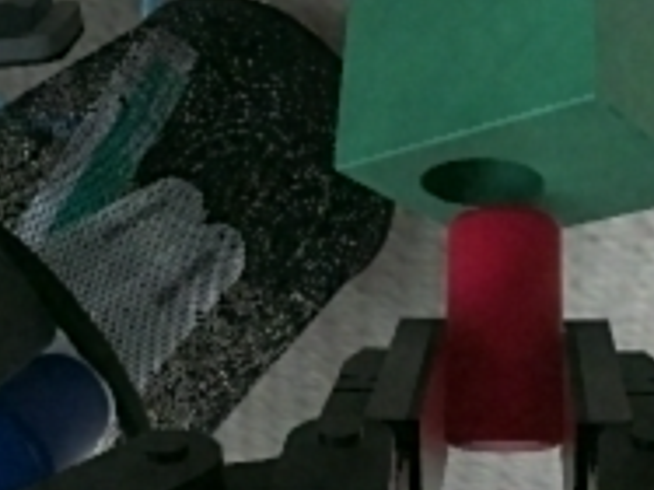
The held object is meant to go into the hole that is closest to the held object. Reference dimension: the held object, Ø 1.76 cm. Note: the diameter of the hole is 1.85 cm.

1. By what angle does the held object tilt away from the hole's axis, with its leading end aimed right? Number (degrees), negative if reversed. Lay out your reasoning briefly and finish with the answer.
Leading end at [504, 221]
30 mm back along its center line: [504, 415]
If it were straight, that would be at [503, 414]
The difference has a component of 1.7 px right
At about 6.89 px/mm, that's 1.7 / 6.89 = 0.2 mm
Its tail end leans asin(0.2 / 30) = 0° that way
Final answer: 0
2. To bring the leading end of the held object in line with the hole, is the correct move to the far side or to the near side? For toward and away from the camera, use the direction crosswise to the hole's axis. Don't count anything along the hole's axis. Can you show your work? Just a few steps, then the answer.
Leading end at [504, 221], hole at [482, 183]
Gap along the axis ≈ 3.0 mm
Pushed straight in, it lands at [504, 203]
Its miss has a component of 19.9 px to the far side
Scale that way ≈ 2.49 px/mm
Offset = 19.9 / 2.49 = 8.0 mm
Final answer: near side
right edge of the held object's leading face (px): [561, 222]
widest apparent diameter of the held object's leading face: 113 px
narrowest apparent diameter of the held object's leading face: 38 px
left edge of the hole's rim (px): [419, 182]
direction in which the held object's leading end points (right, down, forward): [-0.02, -0.91, 0.42]
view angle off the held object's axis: 70°
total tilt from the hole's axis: 1°
